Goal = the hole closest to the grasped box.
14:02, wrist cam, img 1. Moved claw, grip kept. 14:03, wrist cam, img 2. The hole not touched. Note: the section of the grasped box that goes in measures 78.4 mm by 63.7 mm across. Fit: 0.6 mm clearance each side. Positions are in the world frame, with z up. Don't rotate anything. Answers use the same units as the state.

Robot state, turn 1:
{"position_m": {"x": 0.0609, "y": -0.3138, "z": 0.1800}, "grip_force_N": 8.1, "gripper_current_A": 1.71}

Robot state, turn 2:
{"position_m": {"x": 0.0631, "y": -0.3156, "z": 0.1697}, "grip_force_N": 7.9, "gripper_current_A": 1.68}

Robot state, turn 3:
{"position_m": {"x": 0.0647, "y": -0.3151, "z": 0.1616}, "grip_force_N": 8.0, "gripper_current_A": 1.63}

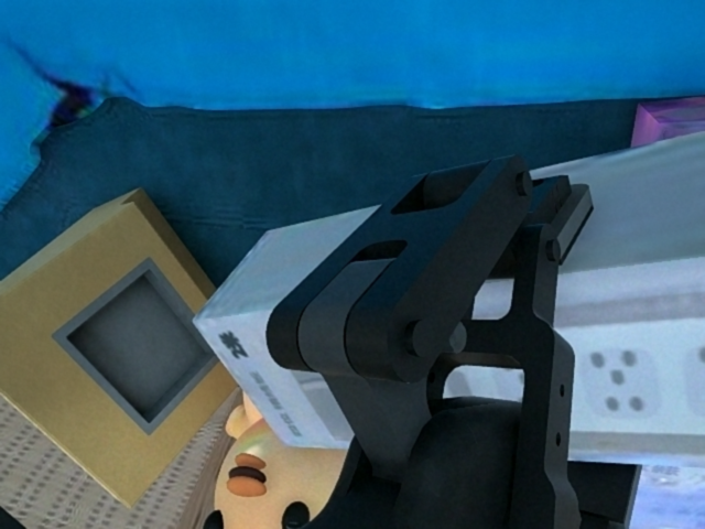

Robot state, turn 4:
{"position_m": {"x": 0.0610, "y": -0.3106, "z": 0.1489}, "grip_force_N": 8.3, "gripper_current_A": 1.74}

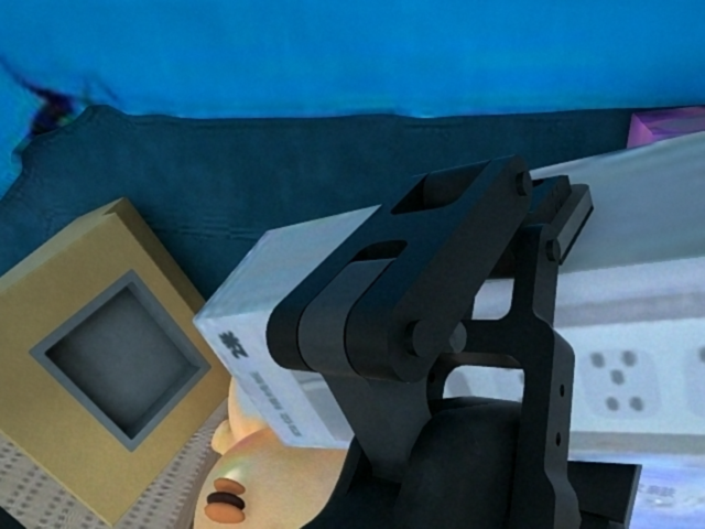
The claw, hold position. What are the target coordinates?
{"x": 0.0610, "y": -0.3106, "z": 0.1489}

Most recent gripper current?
1.74 A
